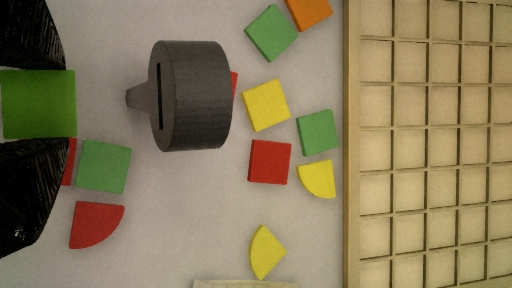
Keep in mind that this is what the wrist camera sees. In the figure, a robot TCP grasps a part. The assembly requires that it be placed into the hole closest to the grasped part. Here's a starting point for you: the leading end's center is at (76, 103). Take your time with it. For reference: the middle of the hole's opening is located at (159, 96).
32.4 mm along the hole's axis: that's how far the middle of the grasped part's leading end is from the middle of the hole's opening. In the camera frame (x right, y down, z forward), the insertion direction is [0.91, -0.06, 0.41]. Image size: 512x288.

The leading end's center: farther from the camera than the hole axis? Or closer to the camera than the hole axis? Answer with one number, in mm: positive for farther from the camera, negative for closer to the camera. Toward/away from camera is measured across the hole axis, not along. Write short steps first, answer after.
Leading end at (76, 103), hole at (159, 96)
Gap along the axis ≈ 32.4 mm
Pushed straight in, it lands at (160, 101)
Its miss has a component of 0.9 px closer to the camera
Scale that way ≈ 0.61 px/mm
Offset = 0.9 / 0.61 = 1.5 mm
So: -1.5
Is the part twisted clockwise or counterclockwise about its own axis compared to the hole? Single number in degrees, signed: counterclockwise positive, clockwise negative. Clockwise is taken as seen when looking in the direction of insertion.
-1
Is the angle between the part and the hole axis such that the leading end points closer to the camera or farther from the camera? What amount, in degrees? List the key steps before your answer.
If it were straight, the part would be seen about 85° from end-on
It's seen about 91° from end-on
Its rear end leans 91 - 85 = 6° farther from the camera, so its leading end points closer to the camera
So: Closer, 6°
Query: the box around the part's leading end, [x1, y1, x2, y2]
[74, 69, 77, 137]
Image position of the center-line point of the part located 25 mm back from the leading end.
(3, 104)
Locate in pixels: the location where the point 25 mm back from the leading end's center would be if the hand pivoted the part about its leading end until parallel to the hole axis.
(2, 105)
